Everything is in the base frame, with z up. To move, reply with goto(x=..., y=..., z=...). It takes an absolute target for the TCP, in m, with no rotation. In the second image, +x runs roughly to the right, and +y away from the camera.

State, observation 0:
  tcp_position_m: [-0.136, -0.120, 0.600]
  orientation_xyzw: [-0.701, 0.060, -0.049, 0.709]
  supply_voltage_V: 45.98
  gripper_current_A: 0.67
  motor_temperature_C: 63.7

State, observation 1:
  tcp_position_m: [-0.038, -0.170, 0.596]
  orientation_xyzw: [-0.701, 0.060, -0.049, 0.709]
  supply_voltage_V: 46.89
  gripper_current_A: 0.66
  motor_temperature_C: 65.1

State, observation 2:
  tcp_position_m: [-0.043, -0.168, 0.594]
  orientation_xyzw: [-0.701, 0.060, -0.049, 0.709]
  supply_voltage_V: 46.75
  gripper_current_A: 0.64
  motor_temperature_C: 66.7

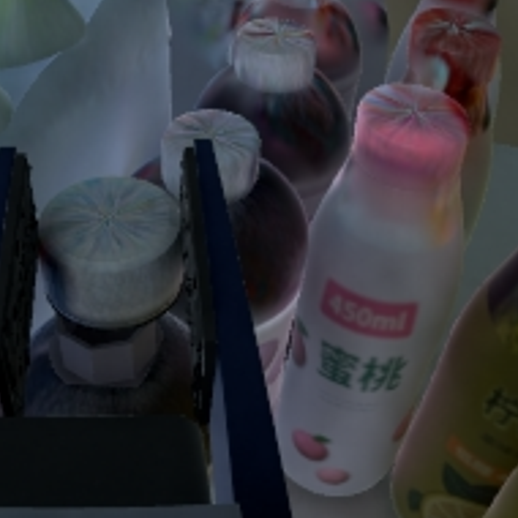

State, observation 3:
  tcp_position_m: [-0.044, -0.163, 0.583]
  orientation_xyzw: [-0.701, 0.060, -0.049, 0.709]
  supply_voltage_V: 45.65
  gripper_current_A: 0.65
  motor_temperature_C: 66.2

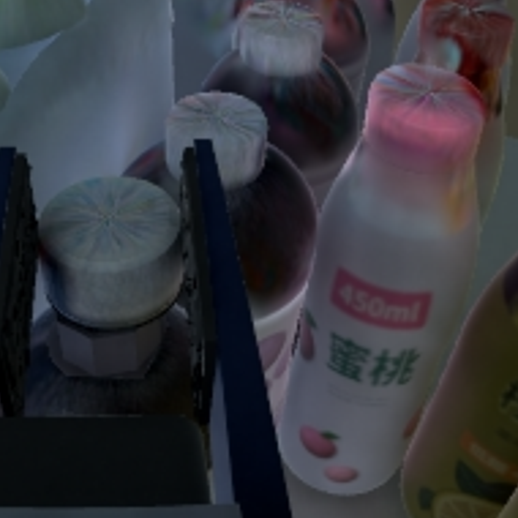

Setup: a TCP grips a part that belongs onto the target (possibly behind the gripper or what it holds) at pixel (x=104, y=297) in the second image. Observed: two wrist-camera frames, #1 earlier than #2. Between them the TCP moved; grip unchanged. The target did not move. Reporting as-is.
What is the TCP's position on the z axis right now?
0.583 m
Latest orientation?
[-0.701, 0.060, -0.049, 0.709]
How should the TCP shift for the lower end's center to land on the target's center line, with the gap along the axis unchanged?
goto(x=-0.046, y=-0.158, z=0.583)
